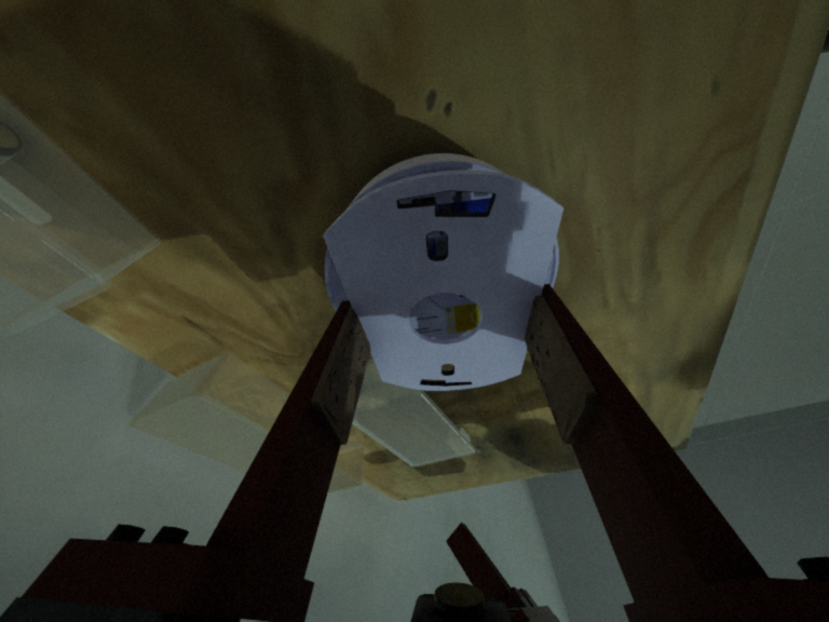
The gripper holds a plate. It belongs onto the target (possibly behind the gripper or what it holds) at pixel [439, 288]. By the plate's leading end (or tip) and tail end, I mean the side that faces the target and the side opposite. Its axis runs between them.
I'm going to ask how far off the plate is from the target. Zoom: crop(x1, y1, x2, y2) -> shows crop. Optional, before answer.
crop(230, 0, 670, 440)
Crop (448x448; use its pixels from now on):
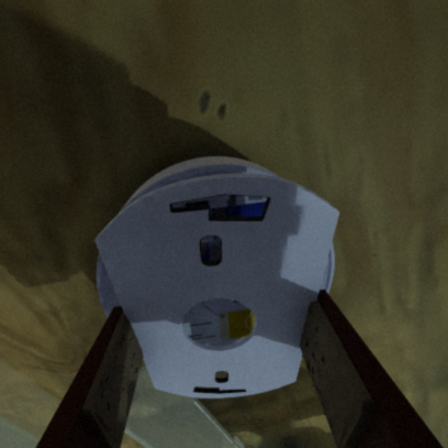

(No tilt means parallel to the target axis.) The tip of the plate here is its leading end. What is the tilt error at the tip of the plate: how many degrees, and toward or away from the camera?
5° toward the camera

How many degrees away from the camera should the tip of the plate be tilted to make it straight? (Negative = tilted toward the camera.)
5°

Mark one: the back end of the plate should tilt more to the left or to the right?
right

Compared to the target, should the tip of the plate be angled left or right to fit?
Left.

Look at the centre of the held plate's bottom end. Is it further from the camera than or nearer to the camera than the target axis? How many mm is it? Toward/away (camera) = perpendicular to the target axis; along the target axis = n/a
nearer, 4 mm
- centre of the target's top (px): (213, 293)
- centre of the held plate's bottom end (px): (217, 323)
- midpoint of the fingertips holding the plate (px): (216, 326)
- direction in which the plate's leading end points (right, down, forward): [0.05, -0.70, 0.71]
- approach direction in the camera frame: [-0.01, -0.63, 0.78]

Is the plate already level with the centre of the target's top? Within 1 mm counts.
no
